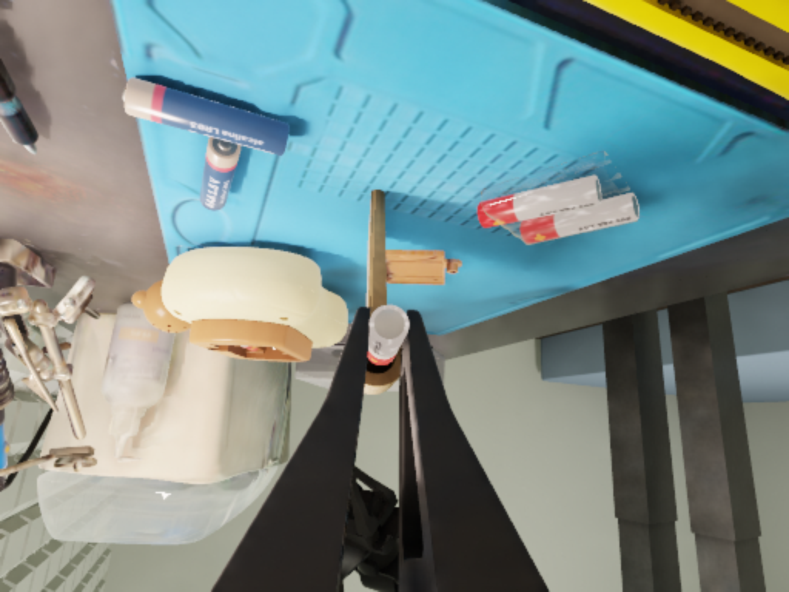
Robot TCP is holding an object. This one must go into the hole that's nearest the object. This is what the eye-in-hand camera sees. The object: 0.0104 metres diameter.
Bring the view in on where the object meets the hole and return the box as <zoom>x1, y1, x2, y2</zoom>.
<zoom>310, 270, 470, 430</zoom>
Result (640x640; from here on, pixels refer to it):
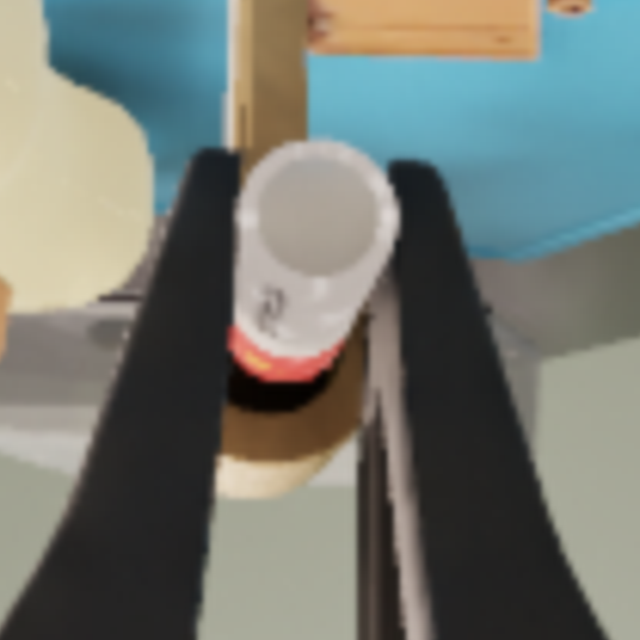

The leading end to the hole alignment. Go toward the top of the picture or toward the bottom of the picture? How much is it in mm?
Down, 1.1 mm

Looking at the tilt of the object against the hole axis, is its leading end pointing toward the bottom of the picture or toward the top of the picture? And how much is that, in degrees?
0°
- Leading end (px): (284, 324)
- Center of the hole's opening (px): (270, 338)
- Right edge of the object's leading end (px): (343, 325)
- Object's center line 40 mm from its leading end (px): (314, 228)
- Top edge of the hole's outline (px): (270, 262)
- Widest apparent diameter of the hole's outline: 152 px
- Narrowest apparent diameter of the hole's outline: 150 px
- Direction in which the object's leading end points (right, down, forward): [-0.08, 0.27, 0.96]
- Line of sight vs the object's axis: 10°

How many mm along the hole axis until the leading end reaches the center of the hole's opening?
Hard to tell when looking along the axis: probably 0 to 12 mm. A look from the side would settle it.
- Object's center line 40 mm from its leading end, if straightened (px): (317, 231)
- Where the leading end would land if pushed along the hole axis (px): (284, 325)
